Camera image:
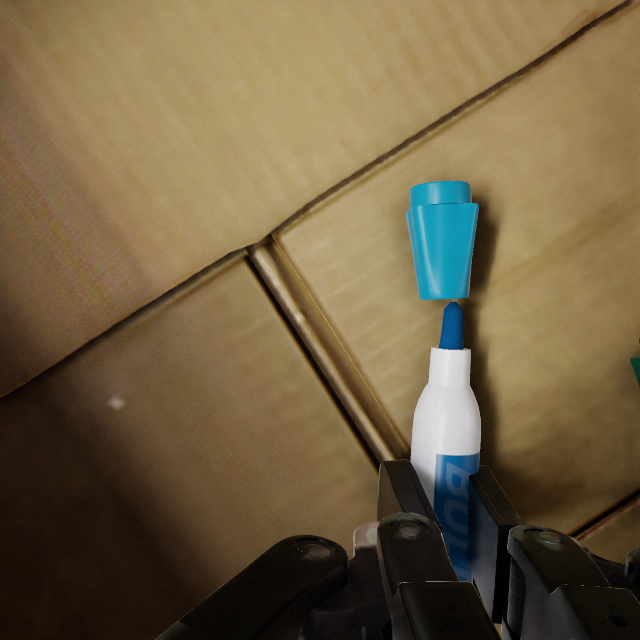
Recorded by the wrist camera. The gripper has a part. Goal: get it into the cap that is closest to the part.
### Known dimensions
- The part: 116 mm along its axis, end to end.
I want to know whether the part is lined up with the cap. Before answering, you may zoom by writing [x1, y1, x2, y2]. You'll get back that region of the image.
[360, 260, 500, 400]
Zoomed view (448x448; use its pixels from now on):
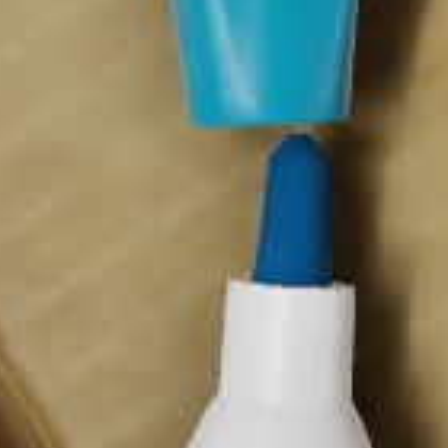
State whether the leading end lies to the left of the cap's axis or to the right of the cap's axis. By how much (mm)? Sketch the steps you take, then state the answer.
Leading end at (299, 133), cap at (268, 123)
Gap along the axis ≈ 0.9 mm
Pushed straight in, it lands at (298, 122)
Its miss has a component of 30.5 px to the right
Scale that way ≈ 12.8 px/mm
Offset = 30.5 / 12.8 = 2.4 mm
=> 2.4 mm right
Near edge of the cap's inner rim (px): (268, 125)
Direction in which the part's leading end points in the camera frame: [0.05, -1.00, -0.05]
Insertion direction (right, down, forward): [-0.04, -1.00, -0.04]
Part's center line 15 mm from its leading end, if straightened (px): (305, 320)
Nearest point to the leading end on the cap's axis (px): (268, 135)
